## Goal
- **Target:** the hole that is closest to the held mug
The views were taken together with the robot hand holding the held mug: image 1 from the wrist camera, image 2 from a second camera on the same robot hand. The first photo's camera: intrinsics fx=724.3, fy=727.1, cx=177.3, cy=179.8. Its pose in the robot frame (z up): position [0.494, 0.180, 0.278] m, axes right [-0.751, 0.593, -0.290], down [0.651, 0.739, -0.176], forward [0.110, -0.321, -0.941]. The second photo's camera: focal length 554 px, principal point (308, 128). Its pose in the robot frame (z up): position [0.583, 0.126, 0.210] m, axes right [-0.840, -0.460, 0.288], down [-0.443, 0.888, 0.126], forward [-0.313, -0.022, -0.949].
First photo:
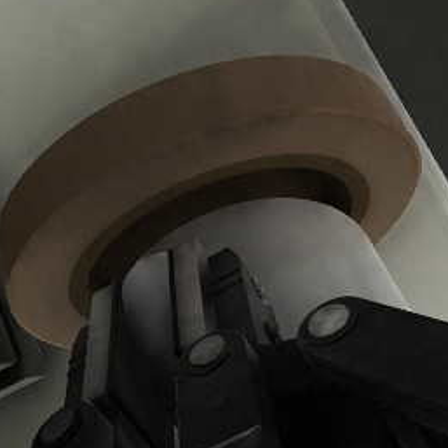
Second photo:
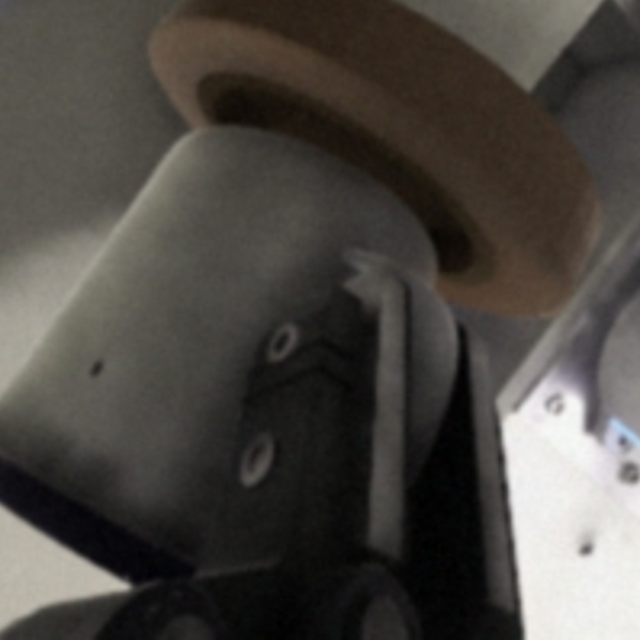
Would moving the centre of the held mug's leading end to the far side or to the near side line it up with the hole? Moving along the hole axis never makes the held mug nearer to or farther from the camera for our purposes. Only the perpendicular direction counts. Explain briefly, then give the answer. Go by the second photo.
The second photo: leading end at (302, 210), hole at (333, 187)
The first photo: leading end at (240, 287), hole at (222, 254)
Let g be the gap along the axis, d the offset away from the second photo's camera, and s the offset to the right in the second photo
s ≈ -3.7 mm
In the second photo it looks 10.3 mm out along the axis: 0.96 g + 0.29 d = 10.3
In the first photo it looks 1.0 mm across the axis (right is positive): 0.57 d + 0.82 s = 1.0
Solving: g = 8.6 mm, d = 7.1 mm
Answer: Near side

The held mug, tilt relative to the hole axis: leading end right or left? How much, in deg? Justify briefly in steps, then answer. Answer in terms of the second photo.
Leading end at (302, 210)
50 mm back along its center line: (217, 383)
If it were straight, that would be at (195, 370)
The difference has a component of 25.3 px right
At about 4.08 px/mm, that's 25.3 / 4.08 = 6.2 mm
Its back end leans asin(6.2 / 50) = 7° that way, so its leading end points left
Answer: Left, 7 degrees

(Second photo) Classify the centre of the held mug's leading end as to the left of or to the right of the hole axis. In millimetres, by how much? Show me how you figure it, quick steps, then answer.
Leading end at (302, 210), hole at (333, 187)
Gap along the axis ≈ 8.7 mm
Pushed straight in, it lands at (319, 186)
Its miss has a component of 12.9 px left
Scale that way ≈ 3.52 px/mm
Offset = 12.9 / 3.52 = 3.7 mm
Answer: Left, 3.7 mm

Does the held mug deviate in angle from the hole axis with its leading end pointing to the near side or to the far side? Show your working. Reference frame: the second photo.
If it were straight, the held mug would be seen about 77° from end-on
It's seen about 66° from end-on
Its back end leans 77 - 66 = 11° to the near side, so its leading end points to the far side
Answer: Far side

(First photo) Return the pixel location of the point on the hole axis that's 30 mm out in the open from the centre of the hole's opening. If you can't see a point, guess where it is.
(259, 346)

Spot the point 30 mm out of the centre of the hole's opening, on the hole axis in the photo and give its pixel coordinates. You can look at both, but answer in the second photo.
(272, 279)

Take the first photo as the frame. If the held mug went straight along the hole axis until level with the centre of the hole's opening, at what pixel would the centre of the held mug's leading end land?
(230, 263)

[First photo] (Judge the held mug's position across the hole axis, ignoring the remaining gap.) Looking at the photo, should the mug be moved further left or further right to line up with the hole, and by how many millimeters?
Further left, 1.0 mm

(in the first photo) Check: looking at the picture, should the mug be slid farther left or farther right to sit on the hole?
Farther left
